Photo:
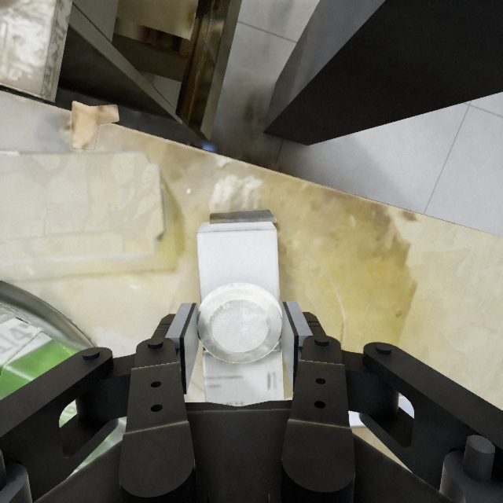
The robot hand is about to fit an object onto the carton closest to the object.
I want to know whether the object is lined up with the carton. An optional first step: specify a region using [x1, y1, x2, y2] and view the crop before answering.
[140, 180, 390, 430]
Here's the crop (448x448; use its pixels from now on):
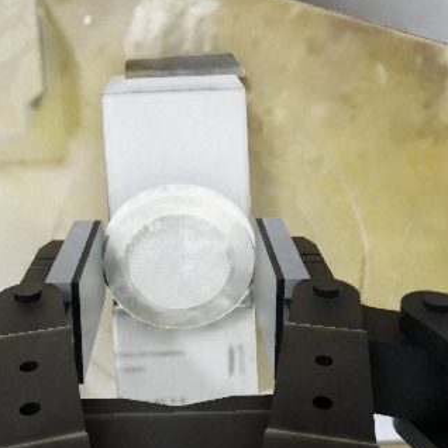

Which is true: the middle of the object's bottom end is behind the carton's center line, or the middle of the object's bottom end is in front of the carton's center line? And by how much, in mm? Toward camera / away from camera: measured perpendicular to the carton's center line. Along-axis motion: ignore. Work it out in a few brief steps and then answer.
Leading end at (179, 253), carton at (180, 205)
Gap along the axis ≈ 7.7 mm
Pushed straight on, it lands at (178, 241)
Its miss has a component of 35.2 px away from the viewer
Scale that way ≈ 3.54 px/mm
Offset = 35.2 / 3.54 = 9.9 mm
Answer: 9.9 mm behind
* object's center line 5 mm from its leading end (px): (179, 263)
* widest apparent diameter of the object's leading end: 155 px
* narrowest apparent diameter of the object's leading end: 136 px
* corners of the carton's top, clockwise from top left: (97, 92), (252, 86), (254, 306), (113, 314)
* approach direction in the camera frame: [-0.06, -0.23, 0.97]
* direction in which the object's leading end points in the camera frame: [-0.03, -0.31, 0.95]
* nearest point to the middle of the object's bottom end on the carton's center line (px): (181, 216)
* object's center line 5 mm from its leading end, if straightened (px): (180, 262)
